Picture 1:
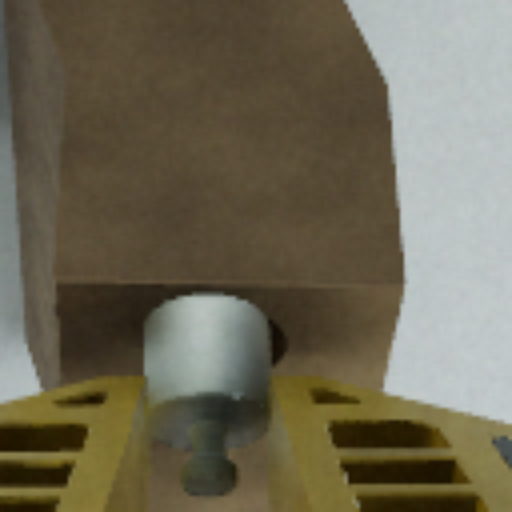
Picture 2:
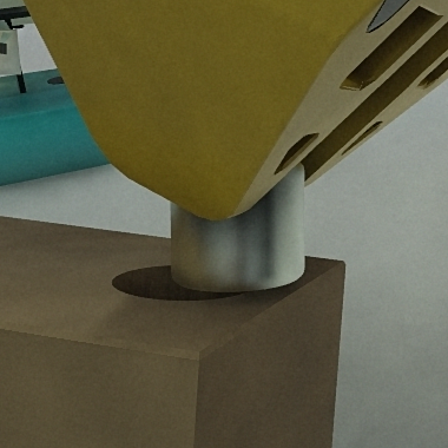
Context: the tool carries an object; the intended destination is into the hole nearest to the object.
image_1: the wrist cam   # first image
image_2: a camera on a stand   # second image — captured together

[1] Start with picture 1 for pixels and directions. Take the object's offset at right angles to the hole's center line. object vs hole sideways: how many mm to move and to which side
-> 1.9 mm, right
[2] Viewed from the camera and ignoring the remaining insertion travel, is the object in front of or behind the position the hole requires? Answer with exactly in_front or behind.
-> in_front
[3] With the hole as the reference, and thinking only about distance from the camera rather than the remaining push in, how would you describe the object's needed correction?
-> Further from the camera
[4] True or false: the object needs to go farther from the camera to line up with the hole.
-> True
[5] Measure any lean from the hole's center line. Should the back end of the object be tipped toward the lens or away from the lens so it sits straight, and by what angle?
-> Toward the lens, 4.3°
